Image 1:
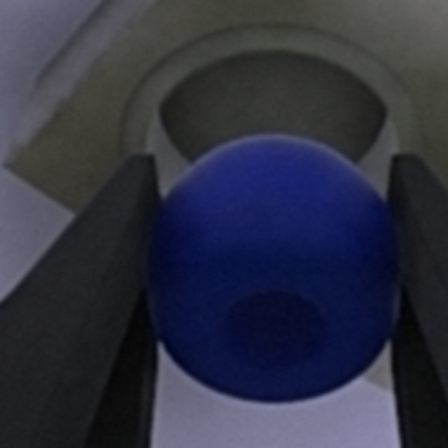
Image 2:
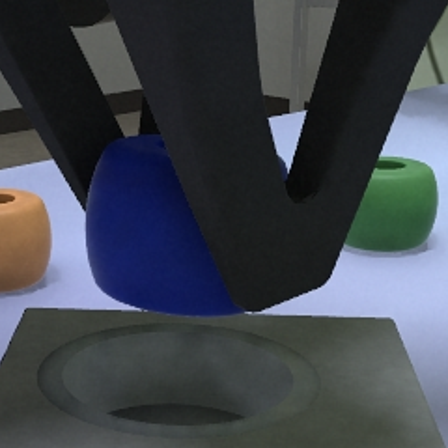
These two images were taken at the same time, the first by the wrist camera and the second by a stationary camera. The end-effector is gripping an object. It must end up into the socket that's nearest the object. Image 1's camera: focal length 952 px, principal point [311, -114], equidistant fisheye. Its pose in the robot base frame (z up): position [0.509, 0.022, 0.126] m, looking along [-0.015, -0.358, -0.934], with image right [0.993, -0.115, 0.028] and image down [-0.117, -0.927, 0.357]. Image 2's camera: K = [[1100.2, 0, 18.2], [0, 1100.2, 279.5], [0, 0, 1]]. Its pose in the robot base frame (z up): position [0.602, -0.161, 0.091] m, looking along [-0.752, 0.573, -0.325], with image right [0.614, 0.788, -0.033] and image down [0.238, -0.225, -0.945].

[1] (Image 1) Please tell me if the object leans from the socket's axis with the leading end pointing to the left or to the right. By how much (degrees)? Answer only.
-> 0 deg
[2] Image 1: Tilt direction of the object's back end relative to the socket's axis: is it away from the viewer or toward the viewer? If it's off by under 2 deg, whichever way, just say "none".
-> Toward
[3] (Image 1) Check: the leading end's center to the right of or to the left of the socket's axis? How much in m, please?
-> Right, 0.0003 m
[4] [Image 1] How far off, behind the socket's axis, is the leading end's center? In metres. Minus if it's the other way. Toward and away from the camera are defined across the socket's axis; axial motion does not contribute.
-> -0.0002
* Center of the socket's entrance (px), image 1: [272, 156]
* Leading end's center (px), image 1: [273, 216]
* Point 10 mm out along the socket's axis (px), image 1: [271, 205]
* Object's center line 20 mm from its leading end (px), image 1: [274, 323]
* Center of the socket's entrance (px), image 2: [176, 373]
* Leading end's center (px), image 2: [179, 294]
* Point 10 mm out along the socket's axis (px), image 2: [177, 309]
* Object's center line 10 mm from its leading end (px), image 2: [187, 226]
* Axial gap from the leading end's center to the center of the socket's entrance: 0.0124 m
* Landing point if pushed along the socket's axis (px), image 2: [178, 374]
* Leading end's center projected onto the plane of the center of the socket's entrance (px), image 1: [274, 155]
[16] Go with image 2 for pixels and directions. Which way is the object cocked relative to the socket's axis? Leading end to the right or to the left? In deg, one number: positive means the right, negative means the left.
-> -5
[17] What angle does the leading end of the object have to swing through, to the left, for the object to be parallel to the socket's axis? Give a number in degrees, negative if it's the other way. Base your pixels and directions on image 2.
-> -5
